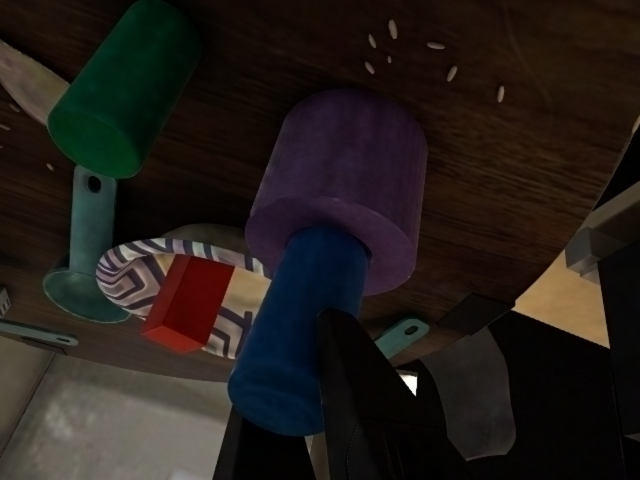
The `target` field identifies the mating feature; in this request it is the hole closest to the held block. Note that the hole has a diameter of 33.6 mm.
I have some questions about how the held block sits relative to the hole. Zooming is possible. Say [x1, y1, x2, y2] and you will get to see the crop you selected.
[170, 130, 520, 480]
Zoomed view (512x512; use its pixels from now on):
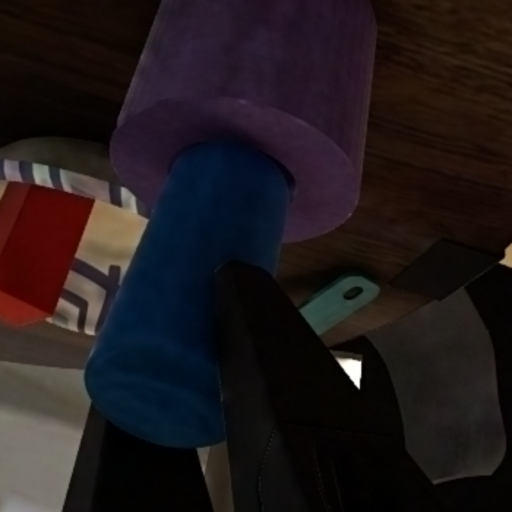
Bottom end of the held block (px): [228, 190]
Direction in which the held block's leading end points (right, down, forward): [0.19, -0.57, 0.80]
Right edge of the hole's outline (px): [295, 196]
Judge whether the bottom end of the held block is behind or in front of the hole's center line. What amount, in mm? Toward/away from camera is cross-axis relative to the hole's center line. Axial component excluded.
In front, 6 mm
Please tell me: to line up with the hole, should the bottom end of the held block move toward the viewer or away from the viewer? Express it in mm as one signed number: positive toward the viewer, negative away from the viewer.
-6
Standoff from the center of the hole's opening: 7 mm
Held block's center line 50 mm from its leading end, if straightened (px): [180, 395]
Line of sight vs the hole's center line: 57°
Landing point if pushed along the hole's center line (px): [233, 168]
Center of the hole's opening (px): [231, 181]
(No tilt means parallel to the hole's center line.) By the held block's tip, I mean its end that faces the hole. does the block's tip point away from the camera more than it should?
yes
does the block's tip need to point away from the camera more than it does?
no
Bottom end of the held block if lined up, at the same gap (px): [226, 203]
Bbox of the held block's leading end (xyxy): [169, 139, 289, 237]
